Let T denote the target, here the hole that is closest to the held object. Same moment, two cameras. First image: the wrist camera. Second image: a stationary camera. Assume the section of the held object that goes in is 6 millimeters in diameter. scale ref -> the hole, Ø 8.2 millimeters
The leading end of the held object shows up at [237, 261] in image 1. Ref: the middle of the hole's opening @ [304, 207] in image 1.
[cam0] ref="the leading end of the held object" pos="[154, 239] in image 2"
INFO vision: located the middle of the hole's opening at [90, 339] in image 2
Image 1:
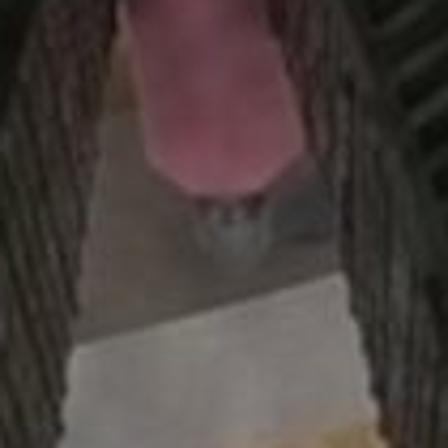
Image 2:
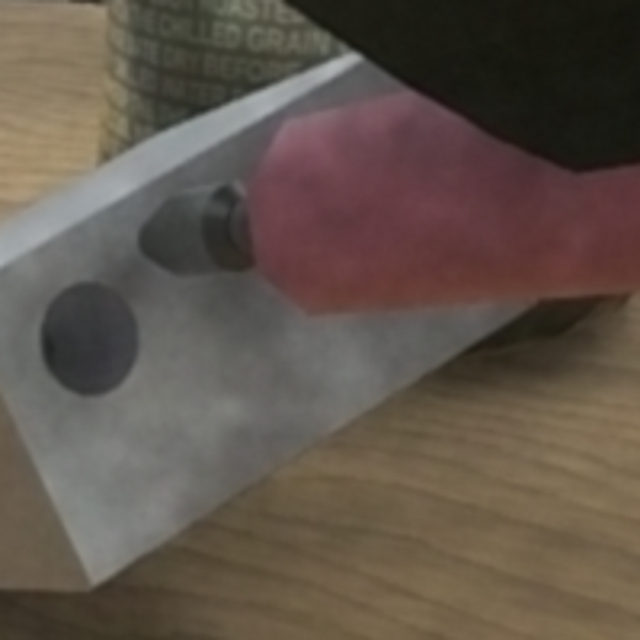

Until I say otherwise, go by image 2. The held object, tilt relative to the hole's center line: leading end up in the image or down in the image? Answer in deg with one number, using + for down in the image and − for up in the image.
-5.2

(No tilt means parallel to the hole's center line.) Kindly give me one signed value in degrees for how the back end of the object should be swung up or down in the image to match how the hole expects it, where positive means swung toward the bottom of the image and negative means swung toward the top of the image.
-5.2°

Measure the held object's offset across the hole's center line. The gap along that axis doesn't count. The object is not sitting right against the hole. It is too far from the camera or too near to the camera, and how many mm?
Too far from the camera, by 6 mm.

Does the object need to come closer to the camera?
Yes.

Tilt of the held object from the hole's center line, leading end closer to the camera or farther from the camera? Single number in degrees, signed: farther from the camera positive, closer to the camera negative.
-0.7

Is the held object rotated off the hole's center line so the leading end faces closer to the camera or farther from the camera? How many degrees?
0.7° closer
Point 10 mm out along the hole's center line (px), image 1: [303, 148]
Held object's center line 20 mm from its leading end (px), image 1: [222, 121]
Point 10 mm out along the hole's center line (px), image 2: [170, 320]
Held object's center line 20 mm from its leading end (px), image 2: [348, 209]
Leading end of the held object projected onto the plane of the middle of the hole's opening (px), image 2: [145, 242]
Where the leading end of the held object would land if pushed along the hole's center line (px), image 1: [237, 267]
